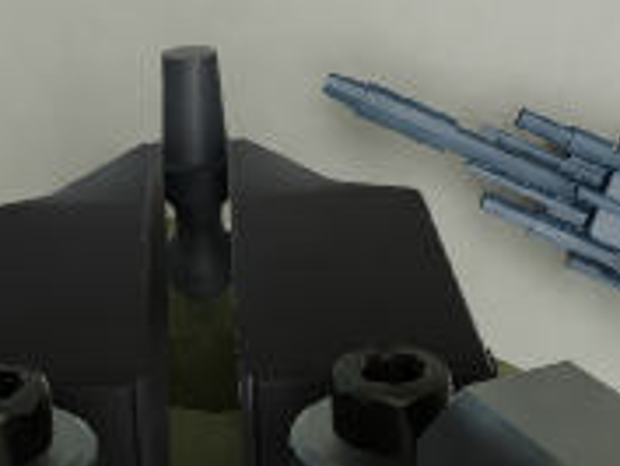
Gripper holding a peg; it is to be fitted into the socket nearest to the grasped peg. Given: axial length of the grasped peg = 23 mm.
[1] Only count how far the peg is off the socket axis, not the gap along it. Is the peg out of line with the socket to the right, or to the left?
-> left
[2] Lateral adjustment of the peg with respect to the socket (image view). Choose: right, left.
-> Right
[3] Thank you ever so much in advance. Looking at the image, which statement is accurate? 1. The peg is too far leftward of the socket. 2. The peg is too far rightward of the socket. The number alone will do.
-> 1
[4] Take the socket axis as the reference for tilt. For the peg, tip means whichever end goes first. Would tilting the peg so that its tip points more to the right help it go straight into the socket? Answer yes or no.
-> no
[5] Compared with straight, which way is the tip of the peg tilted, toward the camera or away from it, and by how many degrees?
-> Toward the camera, 4°
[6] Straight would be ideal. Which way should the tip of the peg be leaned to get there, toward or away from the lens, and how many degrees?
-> Away from the lens, 4°
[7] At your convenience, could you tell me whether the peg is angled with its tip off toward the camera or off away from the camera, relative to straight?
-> Toward
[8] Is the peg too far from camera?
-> Yes
